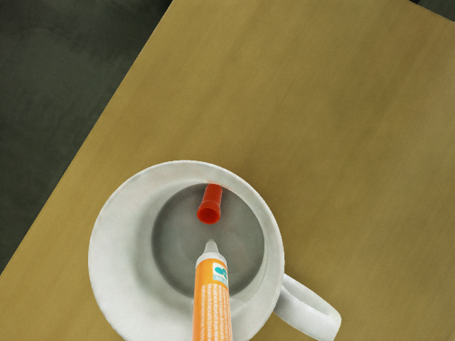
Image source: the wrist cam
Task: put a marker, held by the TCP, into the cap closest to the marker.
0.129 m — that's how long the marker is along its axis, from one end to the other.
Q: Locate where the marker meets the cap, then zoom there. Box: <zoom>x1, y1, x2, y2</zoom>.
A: <zoom>170, 200, 270, 300</zoom>
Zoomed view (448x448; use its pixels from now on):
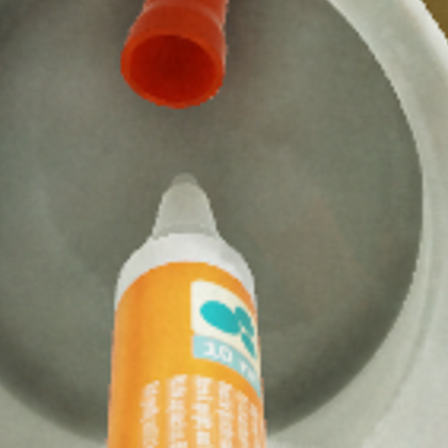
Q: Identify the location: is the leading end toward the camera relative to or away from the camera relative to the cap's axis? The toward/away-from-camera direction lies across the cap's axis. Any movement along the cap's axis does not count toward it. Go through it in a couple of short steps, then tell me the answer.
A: Leading end at [184, 182], cap at [172, 68]
Gap along the axis ≈ 19.3 mm
Pushed straight in, it lands at [202, 84]
Its miss has a component of 9.6 px away from the camera
Scale that way ≈ 5.07 px/mm
Offset = 9.6 / 5.07 = 1.9 mm
So: away
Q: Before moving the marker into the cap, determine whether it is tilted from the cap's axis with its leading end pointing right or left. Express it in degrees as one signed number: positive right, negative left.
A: -6
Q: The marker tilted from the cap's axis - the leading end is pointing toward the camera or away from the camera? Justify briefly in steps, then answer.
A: Leading end at [184, 182]
30 mm back along its center line: [185, 319]
If it were straight, that would be at [149, 369]
The difference has a component of 46.1 px toward the camera
At about 5.4 px/mm, that's 46.1 / 5.4 = 8.5 mm
Its rear end leans asin(8.5 / 30) = 16° that way, so its leading end points away from the camera
So: away
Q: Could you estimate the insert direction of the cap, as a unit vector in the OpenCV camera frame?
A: [0.10, -0.57, 0.82]
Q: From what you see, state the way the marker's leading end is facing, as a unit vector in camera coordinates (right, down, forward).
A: [-0.05, -0.33, 0.94]
